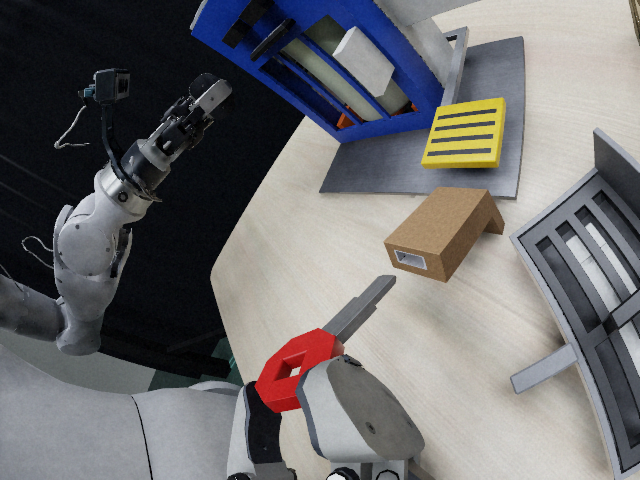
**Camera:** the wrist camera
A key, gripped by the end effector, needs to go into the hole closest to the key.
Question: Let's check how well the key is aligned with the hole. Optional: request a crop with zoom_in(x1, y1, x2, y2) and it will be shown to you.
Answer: zoom_in(310, 200, 450, 340)
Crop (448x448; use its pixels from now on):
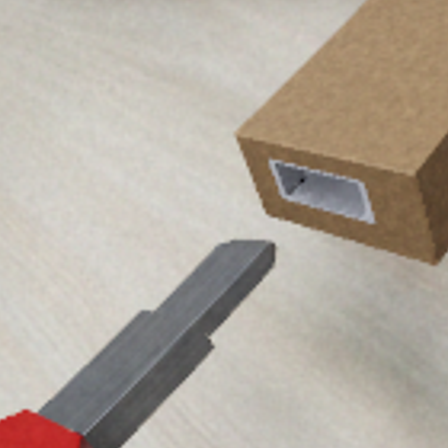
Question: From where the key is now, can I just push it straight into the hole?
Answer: Not yet. Twist the key 16° clockwise, as seen from its tail end. Move the key 1.8 mm right and 14.8 mm toward the camera. Then slide it straight in.
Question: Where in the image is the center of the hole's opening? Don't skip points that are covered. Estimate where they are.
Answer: (320, 190)
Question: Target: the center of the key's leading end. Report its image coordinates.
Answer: (256, 242)
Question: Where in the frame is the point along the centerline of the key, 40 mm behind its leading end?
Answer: (85, 421)
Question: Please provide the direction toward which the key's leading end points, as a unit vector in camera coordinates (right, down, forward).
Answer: [0.71, -0.60, 0.37]
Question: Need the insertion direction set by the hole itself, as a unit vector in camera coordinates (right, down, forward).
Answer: [0.71, -0.59, 0.37]
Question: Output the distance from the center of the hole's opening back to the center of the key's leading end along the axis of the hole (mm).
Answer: 6.1 mm
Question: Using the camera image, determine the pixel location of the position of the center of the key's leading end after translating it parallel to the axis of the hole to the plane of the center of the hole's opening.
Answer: (279, 218)
